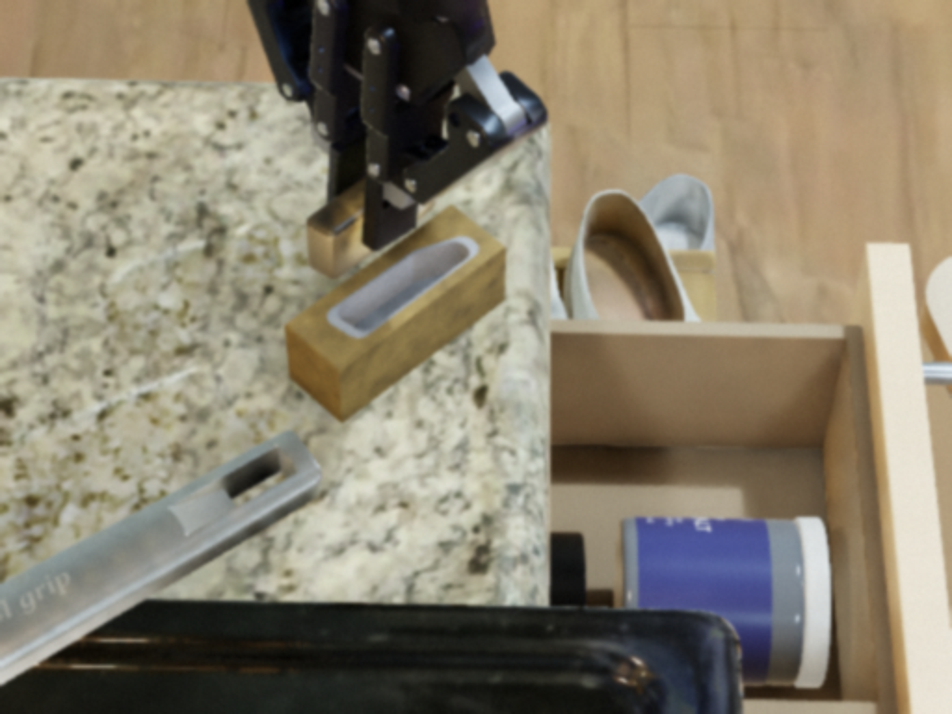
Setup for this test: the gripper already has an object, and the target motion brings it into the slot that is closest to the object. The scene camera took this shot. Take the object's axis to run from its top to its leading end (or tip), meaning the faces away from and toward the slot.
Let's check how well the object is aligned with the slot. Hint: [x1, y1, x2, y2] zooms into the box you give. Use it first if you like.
[180, 60, 520, 400]
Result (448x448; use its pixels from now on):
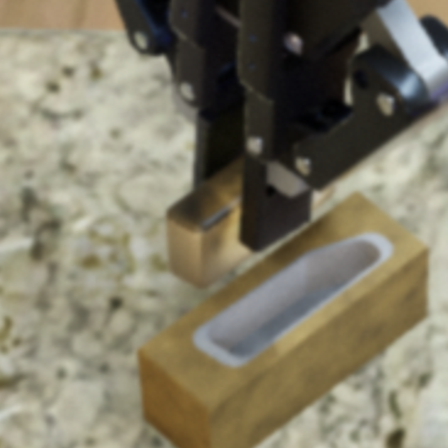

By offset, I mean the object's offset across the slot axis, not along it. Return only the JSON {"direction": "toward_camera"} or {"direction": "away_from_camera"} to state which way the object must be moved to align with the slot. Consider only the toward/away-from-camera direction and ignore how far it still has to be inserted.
{"direction": "toward_camera"}

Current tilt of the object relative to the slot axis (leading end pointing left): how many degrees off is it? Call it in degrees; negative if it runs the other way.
0

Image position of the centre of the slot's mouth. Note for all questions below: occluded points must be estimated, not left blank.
[293, 292]

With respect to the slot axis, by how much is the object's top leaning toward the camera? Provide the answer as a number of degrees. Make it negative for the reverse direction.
0

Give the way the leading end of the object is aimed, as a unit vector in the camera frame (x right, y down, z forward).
[0.00, 0.59, 0.80]

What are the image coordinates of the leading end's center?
[252, 232]

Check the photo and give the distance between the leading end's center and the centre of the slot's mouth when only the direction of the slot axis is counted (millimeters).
1.9 mm

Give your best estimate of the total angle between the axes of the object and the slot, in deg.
1°
